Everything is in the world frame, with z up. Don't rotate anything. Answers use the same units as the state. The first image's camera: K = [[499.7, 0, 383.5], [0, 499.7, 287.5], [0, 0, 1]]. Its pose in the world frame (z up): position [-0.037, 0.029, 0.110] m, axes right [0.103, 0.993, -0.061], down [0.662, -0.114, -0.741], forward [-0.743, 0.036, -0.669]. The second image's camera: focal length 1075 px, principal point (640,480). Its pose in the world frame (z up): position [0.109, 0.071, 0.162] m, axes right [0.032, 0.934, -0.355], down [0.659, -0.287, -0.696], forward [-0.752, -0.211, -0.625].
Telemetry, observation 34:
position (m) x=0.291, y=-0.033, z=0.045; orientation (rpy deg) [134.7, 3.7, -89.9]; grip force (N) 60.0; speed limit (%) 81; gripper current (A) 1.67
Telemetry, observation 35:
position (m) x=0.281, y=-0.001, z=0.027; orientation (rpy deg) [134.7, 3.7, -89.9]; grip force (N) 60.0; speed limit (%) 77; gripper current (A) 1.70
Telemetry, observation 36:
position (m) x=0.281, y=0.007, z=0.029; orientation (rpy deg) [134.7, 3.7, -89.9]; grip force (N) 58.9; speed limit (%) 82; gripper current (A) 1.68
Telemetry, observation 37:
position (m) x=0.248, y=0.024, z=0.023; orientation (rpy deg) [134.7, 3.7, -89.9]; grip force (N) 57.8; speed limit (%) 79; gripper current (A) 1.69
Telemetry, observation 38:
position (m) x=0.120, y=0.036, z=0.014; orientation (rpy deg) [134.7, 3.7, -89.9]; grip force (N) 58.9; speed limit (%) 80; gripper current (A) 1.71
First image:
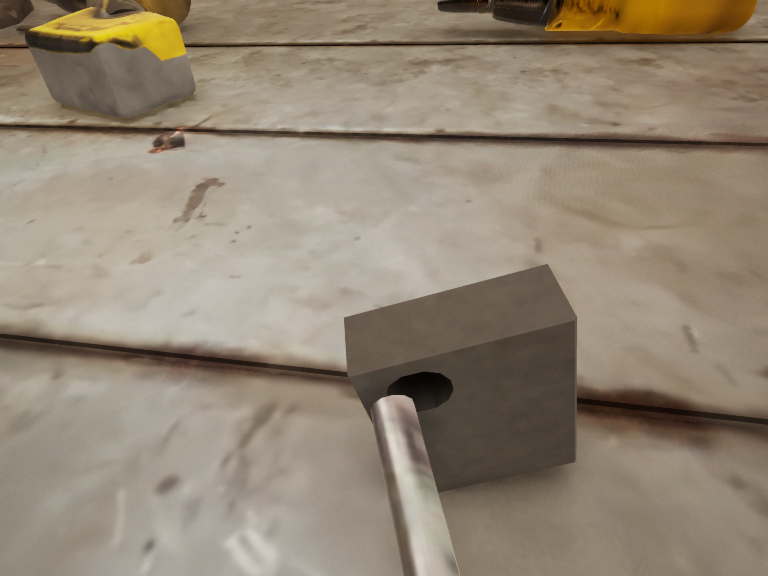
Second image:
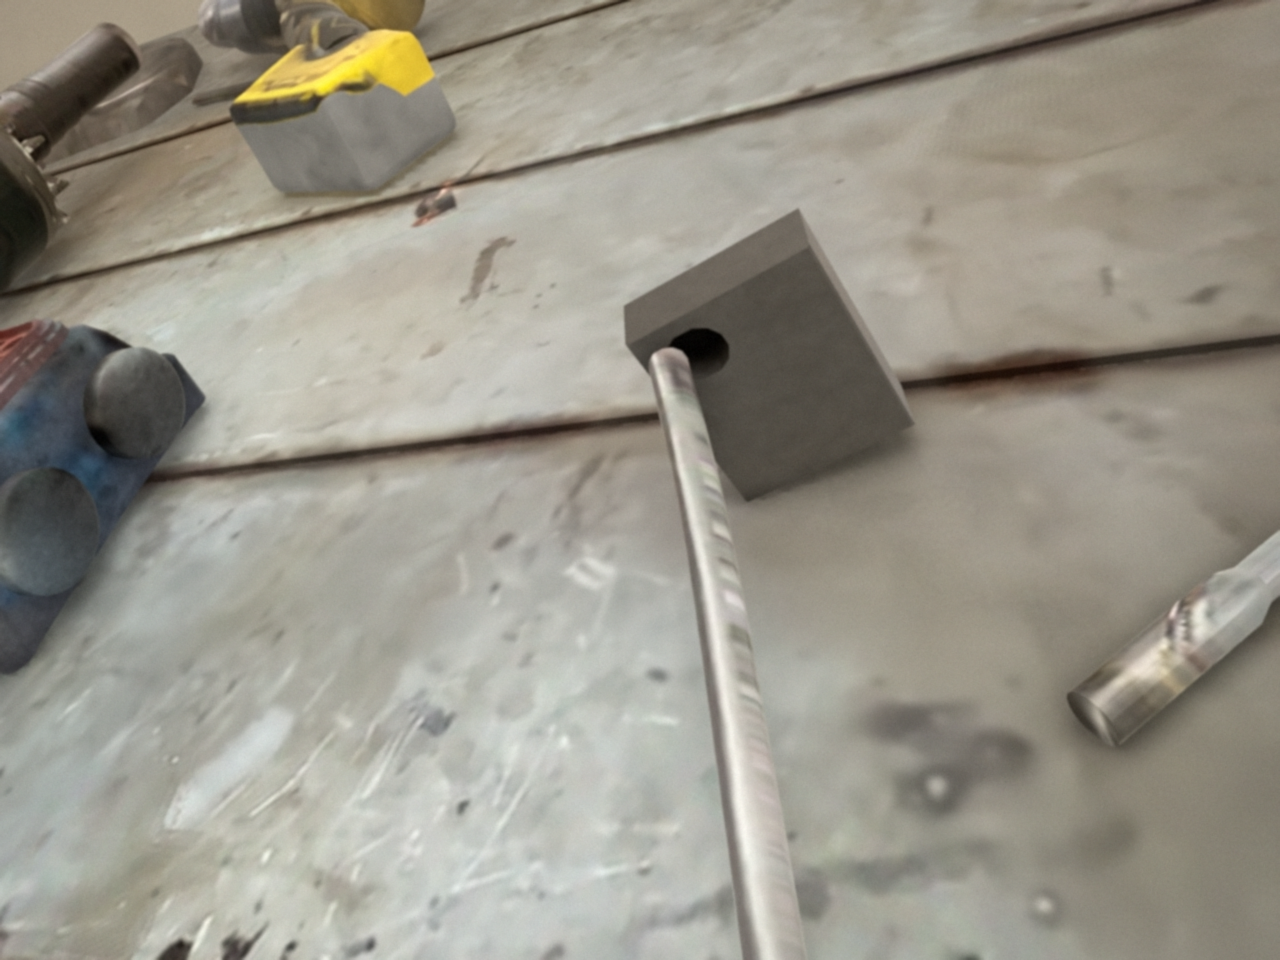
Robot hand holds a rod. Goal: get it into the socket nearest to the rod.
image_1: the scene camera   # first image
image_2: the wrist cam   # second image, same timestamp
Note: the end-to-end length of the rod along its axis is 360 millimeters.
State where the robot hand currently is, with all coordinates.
x=0.120, y=0.036, z=0.014
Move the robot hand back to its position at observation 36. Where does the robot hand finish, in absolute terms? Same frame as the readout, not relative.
x=0.281, y=0.007, z=0.029
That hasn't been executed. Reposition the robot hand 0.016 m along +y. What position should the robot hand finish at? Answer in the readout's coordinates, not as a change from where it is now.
x=0.120, y=0.052, z=0.014
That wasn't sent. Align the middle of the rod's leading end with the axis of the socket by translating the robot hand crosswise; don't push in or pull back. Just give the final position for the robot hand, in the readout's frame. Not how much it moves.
x=0.120, y=0.042, z=0.010
